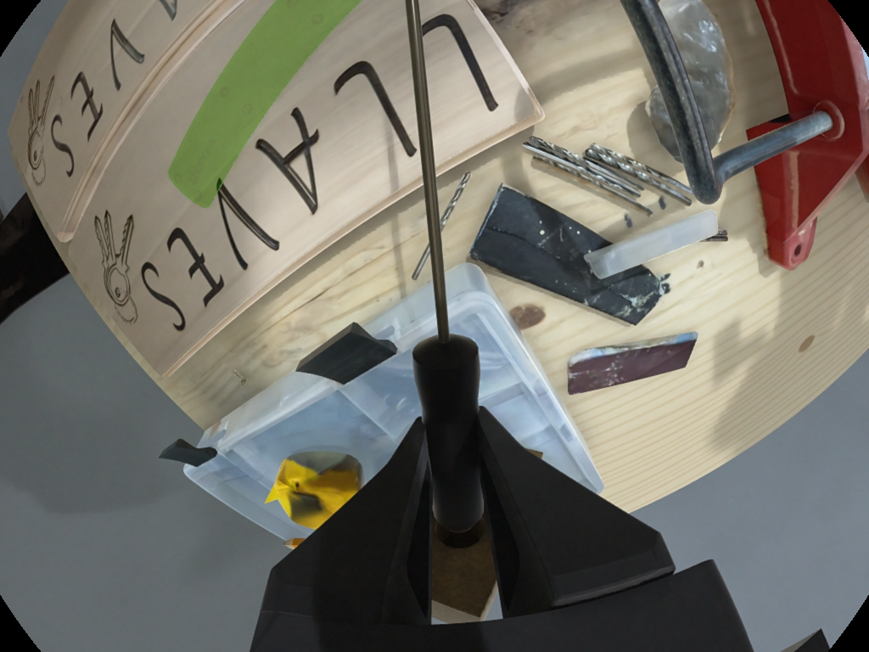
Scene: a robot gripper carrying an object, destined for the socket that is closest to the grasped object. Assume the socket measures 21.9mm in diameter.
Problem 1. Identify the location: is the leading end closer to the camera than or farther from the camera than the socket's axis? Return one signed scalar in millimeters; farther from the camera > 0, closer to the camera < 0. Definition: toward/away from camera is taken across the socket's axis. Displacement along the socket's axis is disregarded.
1.6

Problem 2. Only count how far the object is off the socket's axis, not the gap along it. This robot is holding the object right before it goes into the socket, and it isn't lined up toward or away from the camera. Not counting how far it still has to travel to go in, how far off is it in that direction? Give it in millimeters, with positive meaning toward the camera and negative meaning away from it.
-1.6 mm

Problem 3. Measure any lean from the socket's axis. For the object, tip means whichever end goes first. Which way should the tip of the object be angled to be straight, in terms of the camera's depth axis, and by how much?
Away from the camera, 3°

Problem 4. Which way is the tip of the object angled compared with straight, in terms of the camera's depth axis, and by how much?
Toward the camera, 3°
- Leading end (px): [459, 519]
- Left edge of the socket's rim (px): [434, 528]
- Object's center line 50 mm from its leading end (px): [452, 444]
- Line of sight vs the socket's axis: 26°
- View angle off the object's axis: 30°
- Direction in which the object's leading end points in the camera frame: [0.09, 0.88, 0.47]
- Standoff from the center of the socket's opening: 4.2 mm
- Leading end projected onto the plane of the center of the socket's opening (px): [459, 523]
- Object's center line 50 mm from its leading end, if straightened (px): [453, 450]
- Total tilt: 3°
